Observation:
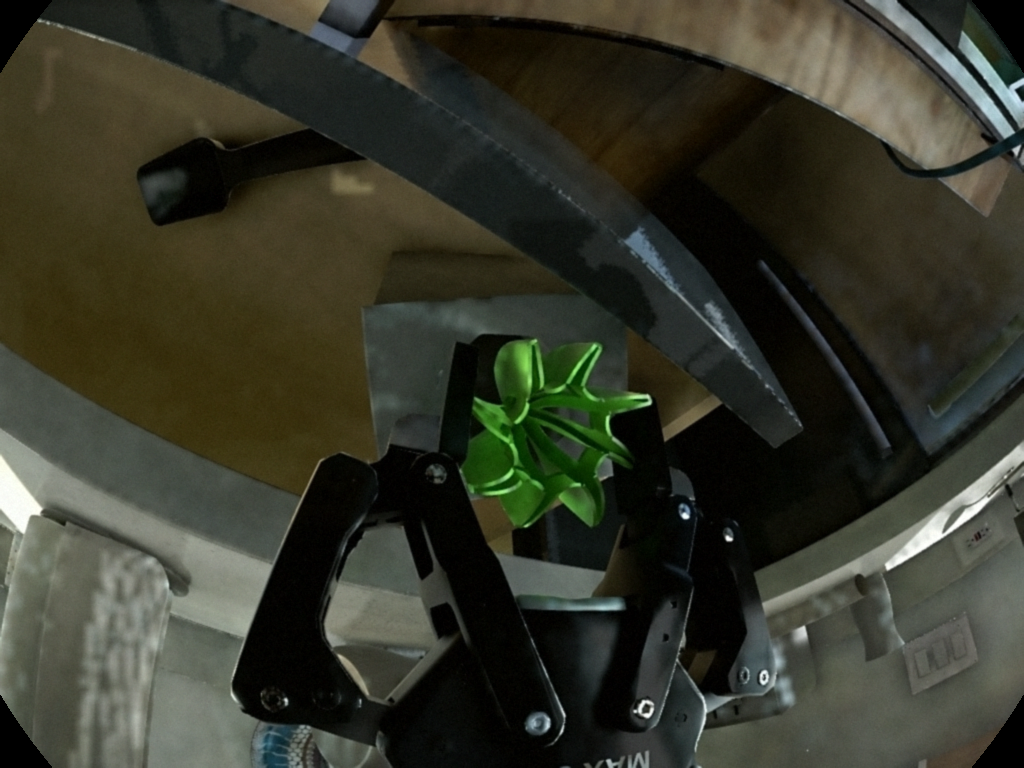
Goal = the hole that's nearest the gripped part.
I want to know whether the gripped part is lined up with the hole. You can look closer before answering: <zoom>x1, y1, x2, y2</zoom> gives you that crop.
<zoom>380, 230, 640, 490</zoom>
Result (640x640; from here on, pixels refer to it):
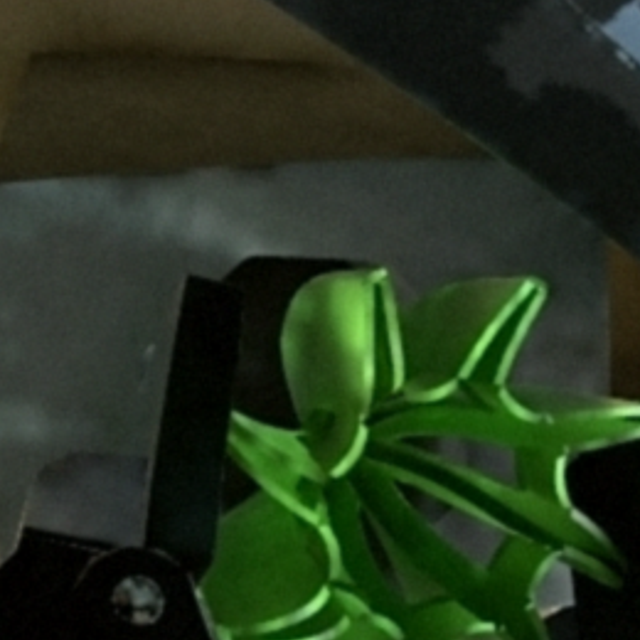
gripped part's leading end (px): (330, 445)
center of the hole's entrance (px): (310, 430)
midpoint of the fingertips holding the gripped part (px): (418, 361)
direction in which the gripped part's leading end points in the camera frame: [-0.30, -0.12, 0.95]
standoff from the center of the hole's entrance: 5.2 mm
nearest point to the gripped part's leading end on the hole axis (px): (318, 437)
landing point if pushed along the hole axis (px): (322, 438)

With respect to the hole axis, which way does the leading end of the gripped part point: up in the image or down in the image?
down

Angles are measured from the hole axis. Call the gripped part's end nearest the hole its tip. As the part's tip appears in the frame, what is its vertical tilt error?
Tip tilted down

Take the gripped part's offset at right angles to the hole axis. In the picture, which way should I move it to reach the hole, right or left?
left

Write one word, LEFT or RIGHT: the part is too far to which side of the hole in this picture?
RIGHT

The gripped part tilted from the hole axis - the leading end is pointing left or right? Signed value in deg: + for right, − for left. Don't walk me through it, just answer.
-3.0

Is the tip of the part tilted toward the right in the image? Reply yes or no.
no
